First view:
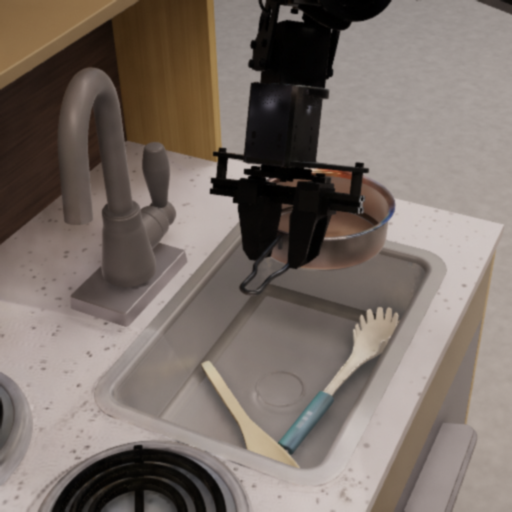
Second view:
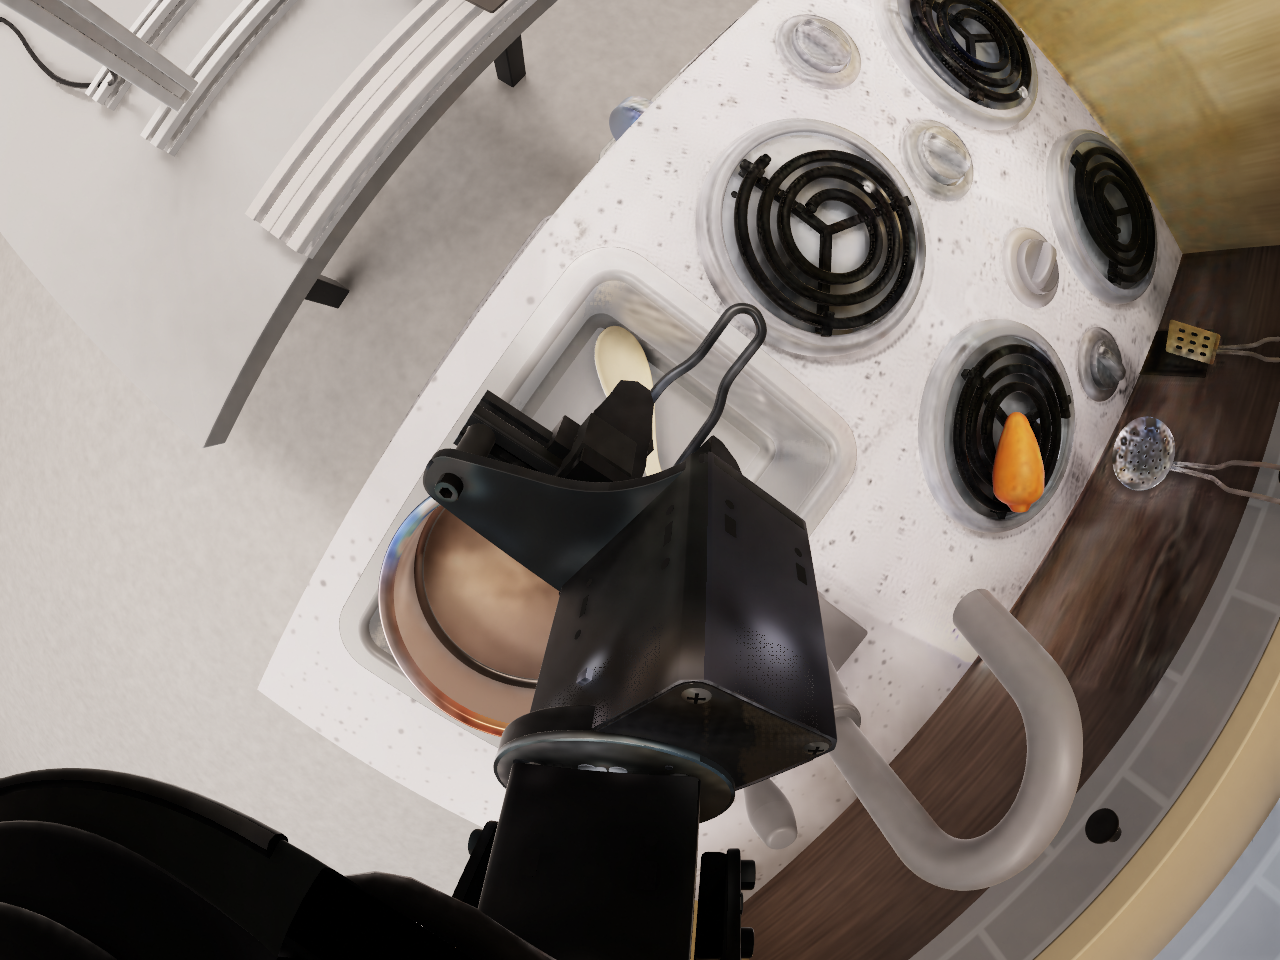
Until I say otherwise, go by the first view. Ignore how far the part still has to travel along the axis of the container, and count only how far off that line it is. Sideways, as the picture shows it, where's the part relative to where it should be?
Too far right
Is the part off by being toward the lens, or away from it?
Toward the lens, 10.8 mm.
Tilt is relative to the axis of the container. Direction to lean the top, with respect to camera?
Toward the camera.
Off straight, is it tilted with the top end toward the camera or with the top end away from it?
Top away
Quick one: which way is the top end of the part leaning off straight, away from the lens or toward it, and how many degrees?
Away from the lens, 5°
